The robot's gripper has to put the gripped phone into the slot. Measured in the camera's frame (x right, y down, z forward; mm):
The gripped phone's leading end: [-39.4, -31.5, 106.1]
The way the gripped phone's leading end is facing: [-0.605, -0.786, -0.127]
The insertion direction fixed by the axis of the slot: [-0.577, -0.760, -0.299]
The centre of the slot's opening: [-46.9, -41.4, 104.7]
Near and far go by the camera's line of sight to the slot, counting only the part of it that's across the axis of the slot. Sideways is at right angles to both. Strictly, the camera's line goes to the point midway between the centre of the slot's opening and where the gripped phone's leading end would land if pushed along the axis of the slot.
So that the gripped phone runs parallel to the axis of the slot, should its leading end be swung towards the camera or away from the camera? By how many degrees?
Towards, 10.1 degrees

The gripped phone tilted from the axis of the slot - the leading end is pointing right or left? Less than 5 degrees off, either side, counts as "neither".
neither

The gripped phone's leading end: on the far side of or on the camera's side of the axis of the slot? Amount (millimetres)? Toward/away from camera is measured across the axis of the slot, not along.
Camera's side, 2.3 mm

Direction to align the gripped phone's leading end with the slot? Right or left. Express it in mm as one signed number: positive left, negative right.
-0.4
